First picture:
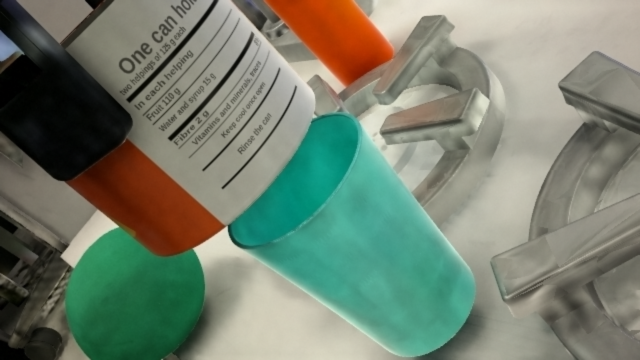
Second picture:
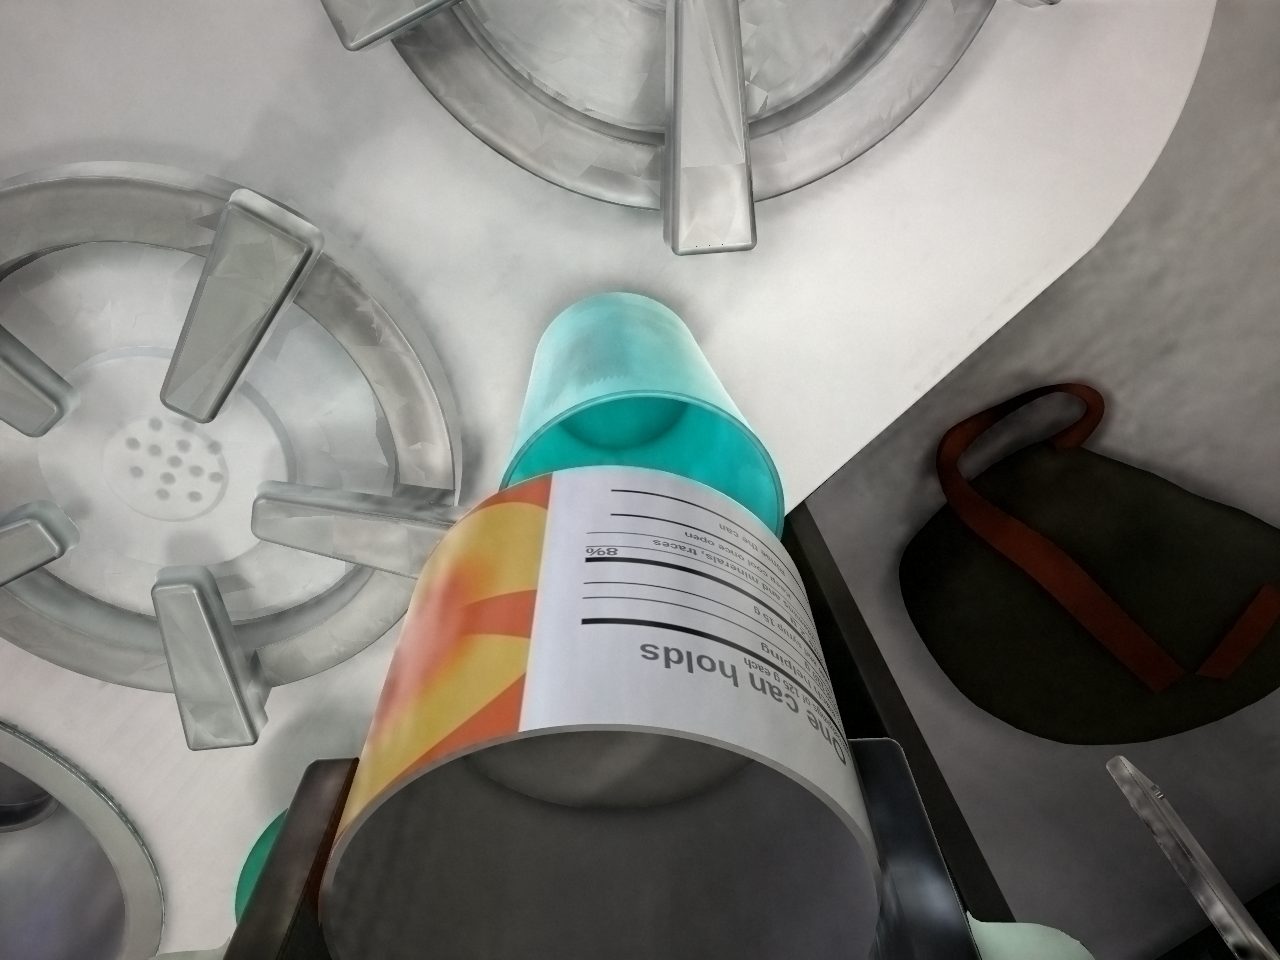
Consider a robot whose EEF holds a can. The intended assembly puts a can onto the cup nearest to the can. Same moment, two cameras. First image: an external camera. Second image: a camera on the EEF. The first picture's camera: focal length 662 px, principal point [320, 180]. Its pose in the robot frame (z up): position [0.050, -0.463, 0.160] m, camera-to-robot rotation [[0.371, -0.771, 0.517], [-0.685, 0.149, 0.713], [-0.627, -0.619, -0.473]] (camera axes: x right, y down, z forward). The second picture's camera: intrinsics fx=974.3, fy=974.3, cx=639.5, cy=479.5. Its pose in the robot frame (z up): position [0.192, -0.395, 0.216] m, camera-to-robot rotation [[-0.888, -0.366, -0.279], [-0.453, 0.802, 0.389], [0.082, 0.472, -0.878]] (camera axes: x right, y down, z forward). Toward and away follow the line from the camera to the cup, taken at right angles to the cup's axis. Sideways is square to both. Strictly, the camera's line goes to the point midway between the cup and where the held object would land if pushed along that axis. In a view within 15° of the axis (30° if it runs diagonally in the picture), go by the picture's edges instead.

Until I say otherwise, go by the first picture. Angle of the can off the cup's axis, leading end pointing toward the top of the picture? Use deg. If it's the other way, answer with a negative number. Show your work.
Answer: Leading end at [231, 168]
50 mm back along its center line: [97, 40]
If it were straight, that would be at [95, 44]
The difference has a component of 3.8 px toward the top of the picture
At about 3.93 px/mm, that's 3.8 / 3.93 = 1.0 mm
Its rear end leans asin(1.0 / 50) = 1° that way, so its leading end points toward the bottom of the picture
Answer: -1

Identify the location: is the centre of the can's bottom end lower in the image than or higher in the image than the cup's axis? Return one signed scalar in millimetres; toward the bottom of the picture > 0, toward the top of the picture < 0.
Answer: 9.8

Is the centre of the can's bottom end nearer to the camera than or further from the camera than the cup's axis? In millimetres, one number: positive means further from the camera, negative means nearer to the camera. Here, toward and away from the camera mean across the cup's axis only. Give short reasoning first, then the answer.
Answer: The first picture: leading end at [231, 168], cup at [290, 176]
The second picture: leading end at [610, 635], cup at [641, 526]
Let g be the gap along the axis, d the offset away from the first picture's camera, and s the offset downward in the first picture
s ≈ 9.8 mm
In the first picture it looks 14.0 mm out along the axis: 0.9 g + 0.44 d - 0.01 s = 14.0
In the second picture it looks -7.8 mm across the axis (right is positive): -0.92 d + 0.38 s = -7.8
Solving: g = 9.5 mm, d = 12.5 mm
Answer: 12.5

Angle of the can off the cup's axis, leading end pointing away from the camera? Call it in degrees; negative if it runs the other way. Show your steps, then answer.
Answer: If it were straight, the can would be seen about 68° from end-on
It's seen about 72° from end-on
Its rear end leans 72 - 68 = 4° further from the camera, so its leading end points nearer to the camera
Answer: -4
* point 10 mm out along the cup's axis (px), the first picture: [267, 153]
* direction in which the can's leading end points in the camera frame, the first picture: [0.64, 0.65, 0.41]
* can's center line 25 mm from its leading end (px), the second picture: [608, 746]
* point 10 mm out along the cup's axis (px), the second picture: [646, 559]
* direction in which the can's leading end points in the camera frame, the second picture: [-0.01, -0.49, 0.87]
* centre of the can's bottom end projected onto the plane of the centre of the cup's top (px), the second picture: [607, 601]
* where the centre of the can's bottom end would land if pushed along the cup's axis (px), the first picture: [253, 188]
